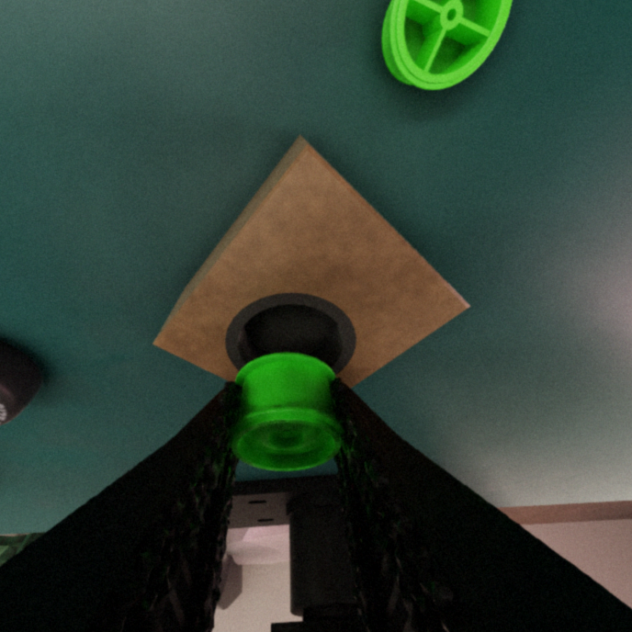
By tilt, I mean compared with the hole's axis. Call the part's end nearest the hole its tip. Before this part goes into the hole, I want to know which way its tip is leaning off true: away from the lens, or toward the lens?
Toward the lens
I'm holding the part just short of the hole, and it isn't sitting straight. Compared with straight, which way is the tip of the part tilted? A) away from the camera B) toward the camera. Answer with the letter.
B
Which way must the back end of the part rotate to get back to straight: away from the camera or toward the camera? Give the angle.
Toward the camera, 3.2°
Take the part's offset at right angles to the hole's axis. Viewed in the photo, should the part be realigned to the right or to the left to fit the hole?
Right
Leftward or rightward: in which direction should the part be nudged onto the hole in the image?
Rightward
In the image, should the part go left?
No
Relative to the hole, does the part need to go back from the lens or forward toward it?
Forward toward the lens, 11 mm.
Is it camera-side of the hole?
No.
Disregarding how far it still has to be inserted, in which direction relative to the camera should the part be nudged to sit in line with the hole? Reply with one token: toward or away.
toward
